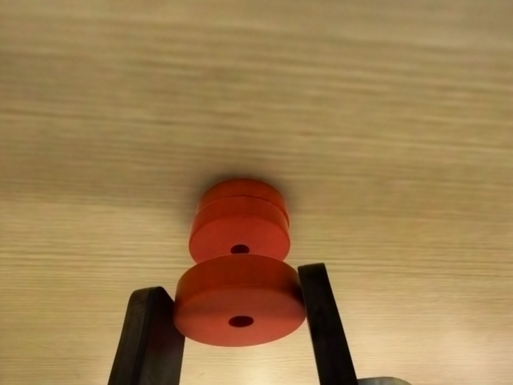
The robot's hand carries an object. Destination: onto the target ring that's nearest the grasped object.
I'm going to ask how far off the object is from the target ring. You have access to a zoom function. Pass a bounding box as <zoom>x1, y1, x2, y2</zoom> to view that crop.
<zoom>80, 125, 340, 385</zoom>
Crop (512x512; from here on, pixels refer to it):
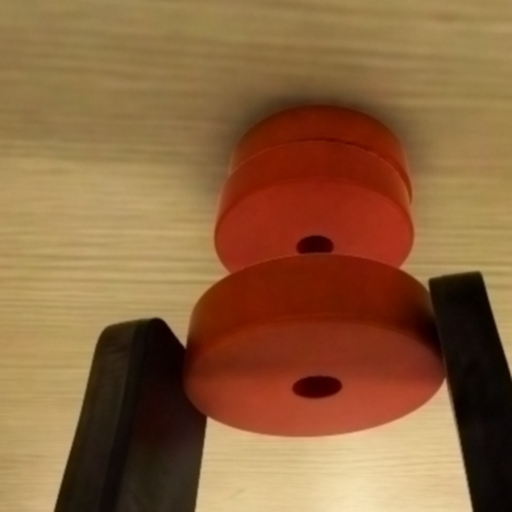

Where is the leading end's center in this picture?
(314, 322)

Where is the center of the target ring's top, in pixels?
(315, 247)

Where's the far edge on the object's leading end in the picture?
(315, 378)

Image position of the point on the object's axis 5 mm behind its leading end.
(315, 354)

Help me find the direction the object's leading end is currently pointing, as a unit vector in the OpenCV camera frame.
[-0.06, -0.69, 0.72]

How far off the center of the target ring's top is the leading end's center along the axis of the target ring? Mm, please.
20.6 mm

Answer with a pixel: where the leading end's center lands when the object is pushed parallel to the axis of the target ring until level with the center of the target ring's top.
(313, 214)

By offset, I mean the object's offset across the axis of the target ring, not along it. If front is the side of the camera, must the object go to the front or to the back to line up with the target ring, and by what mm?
To the back, 9.3 mm.
